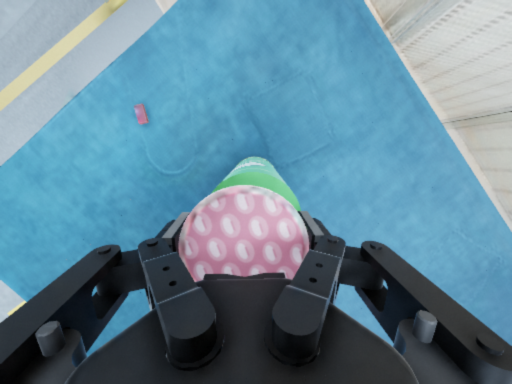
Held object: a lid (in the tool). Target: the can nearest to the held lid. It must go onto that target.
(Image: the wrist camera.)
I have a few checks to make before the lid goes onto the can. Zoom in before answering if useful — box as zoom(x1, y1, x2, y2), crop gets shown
zoom(130, 140, 350, 360)
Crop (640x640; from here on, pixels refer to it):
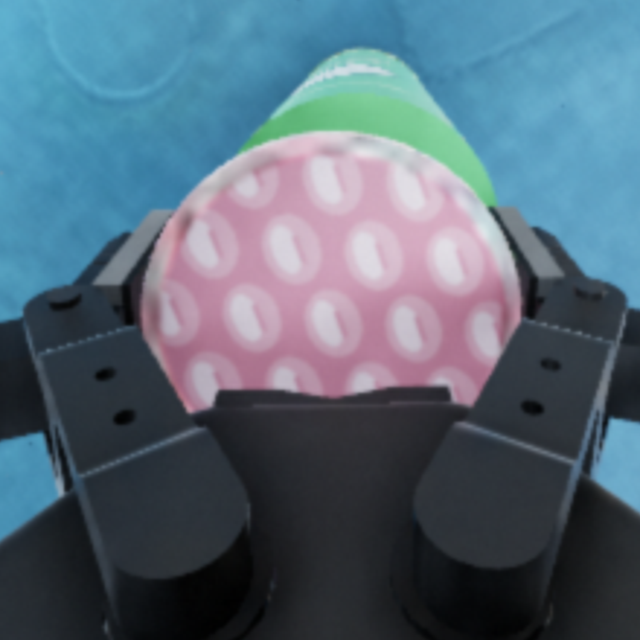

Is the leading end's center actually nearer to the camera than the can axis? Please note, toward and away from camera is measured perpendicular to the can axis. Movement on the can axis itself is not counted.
no

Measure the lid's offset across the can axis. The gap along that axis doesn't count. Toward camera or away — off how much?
5.3 mm away from the camera.

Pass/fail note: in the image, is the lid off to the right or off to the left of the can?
Off to the left

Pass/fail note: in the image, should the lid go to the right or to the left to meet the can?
To the right

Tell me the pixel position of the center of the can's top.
(356, 237)

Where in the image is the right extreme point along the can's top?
(501, 243)

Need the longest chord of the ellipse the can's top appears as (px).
289 px

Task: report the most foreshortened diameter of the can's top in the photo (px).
275 px

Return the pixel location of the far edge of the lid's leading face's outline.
(326, 481)

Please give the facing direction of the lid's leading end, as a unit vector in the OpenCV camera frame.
[-0.04, -0.16, 0.99]

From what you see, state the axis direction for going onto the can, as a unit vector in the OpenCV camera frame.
[-0.01, -0.17, 0.99]

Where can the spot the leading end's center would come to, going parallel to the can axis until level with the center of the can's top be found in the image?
(338, 257)
